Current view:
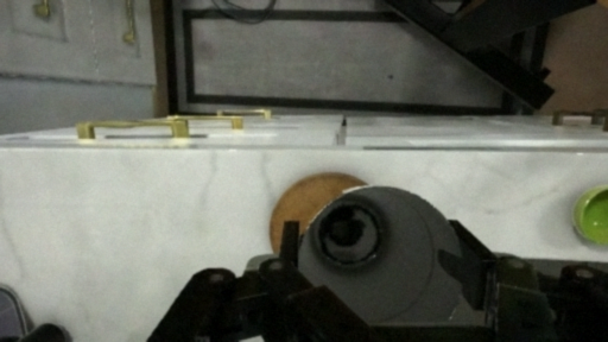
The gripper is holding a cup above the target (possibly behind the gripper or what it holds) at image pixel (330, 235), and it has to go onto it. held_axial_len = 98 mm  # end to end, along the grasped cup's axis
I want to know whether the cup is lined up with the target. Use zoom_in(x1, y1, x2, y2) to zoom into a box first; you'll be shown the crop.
zoom_in(180, 0, 510, 330)
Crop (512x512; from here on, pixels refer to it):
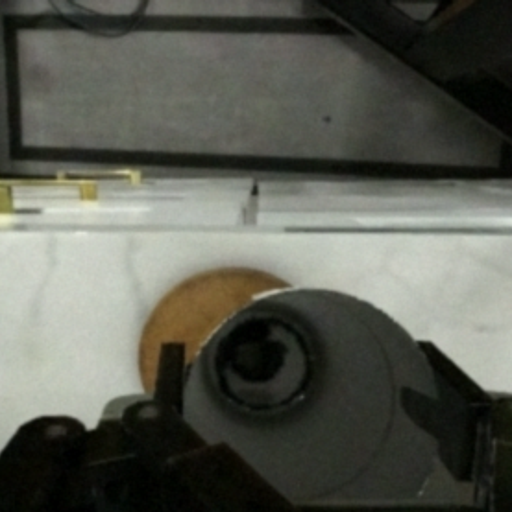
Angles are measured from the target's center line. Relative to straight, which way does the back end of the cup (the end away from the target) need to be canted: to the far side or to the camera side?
Far side
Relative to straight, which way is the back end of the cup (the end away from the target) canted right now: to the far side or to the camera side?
Camera side
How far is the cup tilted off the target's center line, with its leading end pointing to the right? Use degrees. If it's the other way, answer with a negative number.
-6
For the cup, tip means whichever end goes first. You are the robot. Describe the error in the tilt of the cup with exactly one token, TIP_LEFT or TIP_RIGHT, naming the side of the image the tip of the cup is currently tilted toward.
TIP_LEFT
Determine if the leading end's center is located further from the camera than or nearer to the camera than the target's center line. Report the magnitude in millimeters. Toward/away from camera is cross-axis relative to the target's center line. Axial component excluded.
16.8 mm nearer
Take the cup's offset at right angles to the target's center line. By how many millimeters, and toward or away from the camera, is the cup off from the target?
16.8 mm toward the camera.
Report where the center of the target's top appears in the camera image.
[233, 365]
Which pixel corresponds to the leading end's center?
[261, 362]
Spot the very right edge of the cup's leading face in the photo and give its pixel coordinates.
[316, 365]
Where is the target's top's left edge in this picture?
[137, 357]
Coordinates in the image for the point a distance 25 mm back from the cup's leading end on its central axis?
[270, 371]
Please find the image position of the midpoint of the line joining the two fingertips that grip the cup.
[289, 366]
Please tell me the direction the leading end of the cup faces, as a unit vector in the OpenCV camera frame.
[0.00, 0.03, 1.00]
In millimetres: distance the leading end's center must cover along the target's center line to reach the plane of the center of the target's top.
Can't tell exactly from this far: roughly 12 to 41 mm. A closer look would help.
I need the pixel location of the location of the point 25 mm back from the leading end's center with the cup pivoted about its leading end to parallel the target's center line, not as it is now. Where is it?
[262, 385]
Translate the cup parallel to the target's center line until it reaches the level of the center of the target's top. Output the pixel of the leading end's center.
[261, 336]
